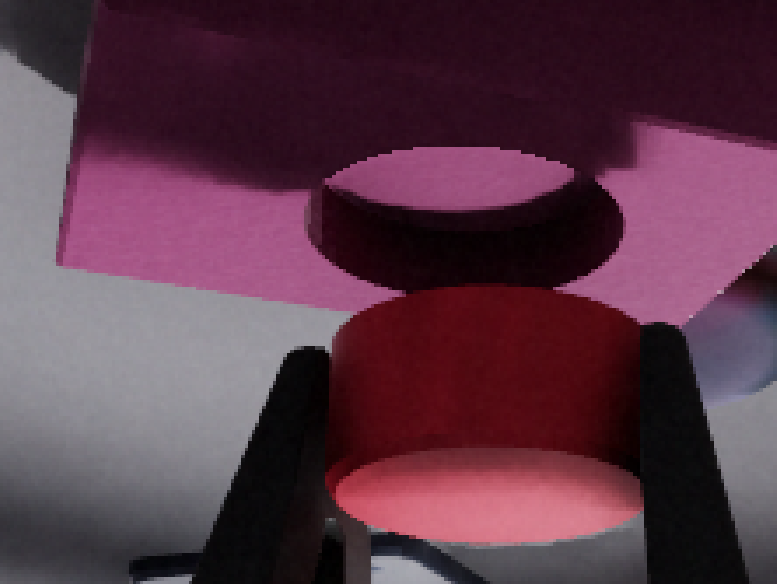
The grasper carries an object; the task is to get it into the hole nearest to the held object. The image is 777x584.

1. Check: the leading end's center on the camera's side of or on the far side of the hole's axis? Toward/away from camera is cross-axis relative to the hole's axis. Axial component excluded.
Camera's side
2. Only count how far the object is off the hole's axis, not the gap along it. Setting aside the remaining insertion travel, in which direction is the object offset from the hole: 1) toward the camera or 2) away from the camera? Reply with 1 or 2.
1
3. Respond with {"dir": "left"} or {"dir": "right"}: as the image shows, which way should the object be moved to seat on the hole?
{"dir": "left"}
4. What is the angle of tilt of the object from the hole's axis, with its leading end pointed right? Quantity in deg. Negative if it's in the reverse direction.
-1
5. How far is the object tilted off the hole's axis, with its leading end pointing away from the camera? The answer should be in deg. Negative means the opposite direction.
0
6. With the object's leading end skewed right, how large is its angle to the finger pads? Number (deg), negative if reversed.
0
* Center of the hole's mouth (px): (464, 230)
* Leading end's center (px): (493, 355)
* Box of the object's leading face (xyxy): [331, 285, 654, 413]
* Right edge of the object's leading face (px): (654, 358)
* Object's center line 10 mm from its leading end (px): (492, 457)
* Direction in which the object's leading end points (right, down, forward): [0.00, -0.93, 0.36]
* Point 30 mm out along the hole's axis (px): (457, 517)
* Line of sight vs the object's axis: 67 deg
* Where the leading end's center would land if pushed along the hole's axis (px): (495, 205)
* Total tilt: 1 deg
